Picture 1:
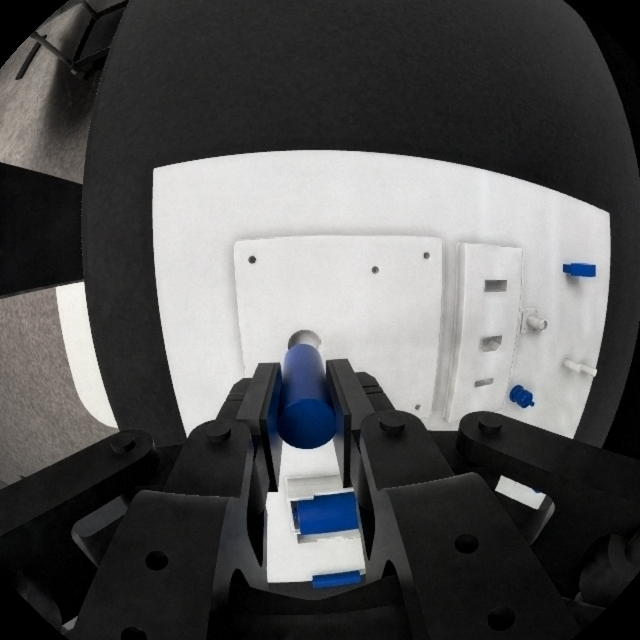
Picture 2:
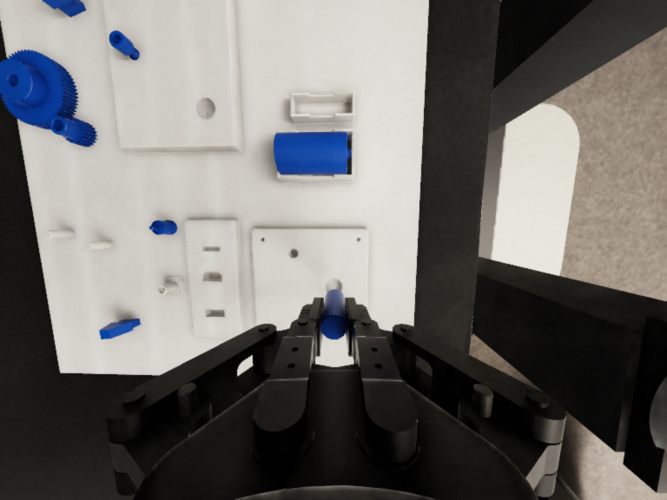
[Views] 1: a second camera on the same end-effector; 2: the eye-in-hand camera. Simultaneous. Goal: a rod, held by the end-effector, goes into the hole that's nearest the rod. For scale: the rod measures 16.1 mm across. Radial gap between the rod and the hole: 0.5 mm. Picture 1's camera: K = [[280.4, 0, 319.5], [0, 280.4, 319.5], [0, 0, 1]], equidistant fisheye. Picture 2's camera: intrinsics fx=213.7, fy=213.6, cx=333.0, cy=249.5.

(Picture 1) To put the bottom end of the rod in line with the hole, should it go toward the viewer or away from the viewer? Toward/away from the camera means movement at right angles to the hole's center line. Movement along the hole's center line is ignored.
away
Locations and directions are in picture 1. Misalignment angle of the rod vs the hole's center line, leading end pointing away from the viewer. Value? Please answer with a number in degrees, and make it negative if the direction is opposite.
1
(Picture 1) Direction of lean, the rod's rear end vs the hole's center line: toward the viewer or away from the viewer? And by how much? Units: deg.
1° toward
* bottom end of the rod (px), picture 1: (302, 361)
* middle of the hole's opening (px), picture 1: (304, 346)
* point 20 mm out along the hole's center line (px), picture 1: (307, 359)
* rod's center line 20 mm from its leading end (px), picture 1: (304, 381)
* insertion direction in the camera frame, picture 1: [-0.10, -0.22, 0.97]
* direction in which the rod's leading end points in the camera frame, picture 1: [-0.08, -0.20, 0.98]
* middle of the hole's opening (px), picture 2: (333, 286)
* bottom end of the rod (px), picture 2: (334, 298)
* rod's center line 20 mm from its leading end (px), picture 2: (334, 308)
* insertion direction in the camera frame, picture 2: [0.04, -0.12, 0.99]
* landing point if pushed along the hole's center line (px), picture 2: (335, 288)
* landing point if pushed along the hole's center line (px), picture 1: (300, 343)
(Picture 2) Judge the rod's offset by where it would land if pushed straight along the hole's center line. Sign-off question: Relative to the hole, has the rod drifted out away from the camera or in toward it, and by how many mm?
Out away from the camera, 1.5 mm
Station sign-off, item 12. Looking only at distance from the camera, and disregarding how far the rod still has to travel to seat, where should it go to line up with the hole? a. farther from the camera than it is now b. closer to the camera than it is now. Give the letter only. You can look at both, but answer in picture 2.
b
